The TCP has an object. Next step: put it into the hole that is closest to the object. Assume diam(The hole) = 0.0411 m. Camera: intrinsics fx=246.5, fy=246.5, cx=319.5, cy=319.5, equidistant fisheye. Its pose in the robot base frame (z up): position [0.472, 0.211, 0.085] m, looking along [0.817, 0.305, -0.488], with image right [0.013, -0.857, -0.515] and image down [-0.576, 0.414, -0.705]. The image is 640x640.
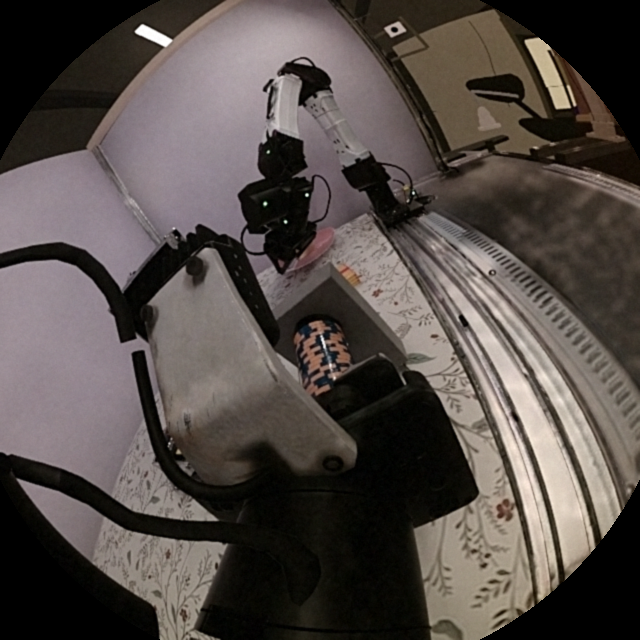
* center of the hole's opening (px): [318, 334]
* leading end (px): [318, 339]
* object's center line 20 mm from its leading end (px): [324, 358]
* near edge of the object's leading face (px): [319, 320]
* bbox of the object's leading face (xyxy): [293, 320, 342, 356]
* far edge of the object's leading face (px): [317, 355]
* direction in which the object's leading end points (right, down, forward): [-0.22, -0.64, 0.73]
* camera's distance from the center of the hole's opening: 20.0 cm
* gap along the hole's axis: 6.0 mm
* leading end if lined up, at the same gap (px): [318, 339]
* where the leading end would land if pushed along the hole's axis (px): [318, 334]
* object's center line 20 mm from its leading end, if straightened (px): [317, 356]

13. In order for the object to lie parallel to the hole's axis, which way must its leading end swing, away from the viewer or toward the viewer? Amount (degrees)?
6 deg away

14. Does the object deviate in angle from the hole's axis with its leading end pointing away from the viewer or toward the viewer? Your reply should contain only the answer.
toward

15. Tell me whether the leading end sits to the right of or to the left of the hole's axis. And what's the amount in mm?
0.1 mm left

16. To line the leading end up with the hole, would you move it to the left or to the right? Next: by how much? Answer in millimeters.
0.1 mm right

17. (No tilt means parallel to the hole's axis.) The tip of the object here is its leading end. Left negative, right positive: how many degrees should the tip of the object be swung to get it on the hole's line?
14°

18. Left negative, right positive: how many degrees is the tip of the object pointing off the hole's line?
-14°

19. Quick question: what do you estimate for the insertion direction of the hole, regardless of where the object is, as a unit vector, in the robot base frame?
[1.00, 0.00, 0.00]

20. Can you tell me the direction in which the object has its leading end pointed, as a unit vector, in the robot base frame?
[0.97, 0.15, 0.21]
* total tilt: 15 deg
